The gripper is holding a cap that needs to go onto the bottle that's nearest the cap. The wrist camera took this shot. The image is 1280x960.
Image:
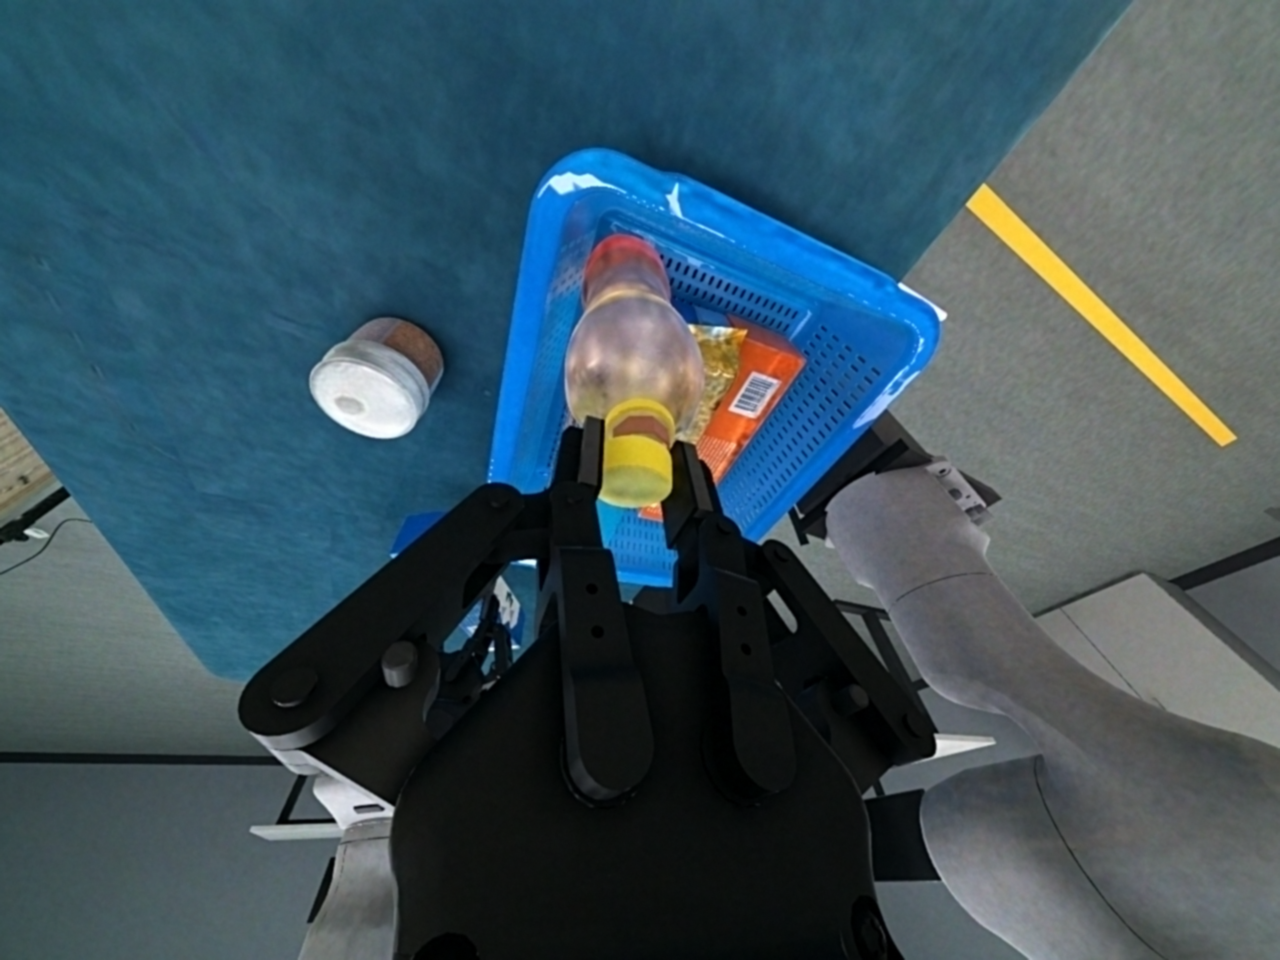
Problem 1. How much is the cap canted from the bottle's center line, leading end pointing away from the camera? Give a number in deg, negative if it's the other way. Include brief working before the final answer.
If it were straight, the cap would be seen about 41° from end-on
It's seen about 54° from end-on
Its back end leans 54 - 41 = 13° further from the camera, so its leading end points nearer to the camera
=> -13
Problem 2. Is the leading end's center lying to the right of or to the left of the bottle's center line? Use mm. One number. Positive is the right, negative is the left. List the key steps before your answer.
Leading end at x=632, y=458, bottle at x=641, y=453
Gap along the axis ≈ 6.7 mm
Pushed straight on, it lands at x=631, y=447
Its miss has a component of 9.1 px to the left
Scale that way ≈ 2.54 px/mm
Offset = 9.1 / 2.54 = 3.6 mm
=> -3.6
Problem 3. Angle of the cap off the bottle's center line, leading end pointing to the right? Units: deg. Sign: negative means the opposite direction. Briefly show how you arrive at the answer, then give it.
Leading end at x=632, y=458
10 mm back along its center line: x=631, y=480
If it were straight, that would be at x=633, y=476
The difference has a component of 2.6 px to the left
At about 2.77 px/mm, that's 2.6 / 2.77 = 0.9 mm
Its back end leans asin(0.9 / 10) = 5° that way, so its leading end points to the right
=> 5
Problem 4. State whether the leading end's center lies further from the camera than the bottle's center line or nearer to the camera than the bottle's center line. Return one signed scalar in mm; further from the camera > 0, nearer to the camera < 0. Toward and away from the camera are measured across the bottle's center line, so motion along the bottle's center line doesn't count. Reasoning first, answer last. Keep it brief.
Leading end at x=632, y=458, bottle at x=641, y=453
Gap along the axis ≈ 6.7 mm
Pushed straight on, it lands at x=631, y=447
Its miss has a component of 7.3 px nearer to the camera
Scale that way ≈ 1.95 px/mm
Offset = 7.3 / 1.95 = 3.7 mm
=> -3.7
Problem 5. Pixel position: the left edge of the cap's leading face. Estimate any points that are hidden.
x=593, y=458
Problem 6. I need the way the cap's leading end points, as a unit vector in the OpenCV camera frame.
[0.02, -0.84, 0.54]
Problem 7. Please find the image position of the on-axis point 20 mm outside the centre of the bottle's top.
x=644, y=489
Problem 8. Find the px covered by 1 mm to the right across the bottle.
2.5
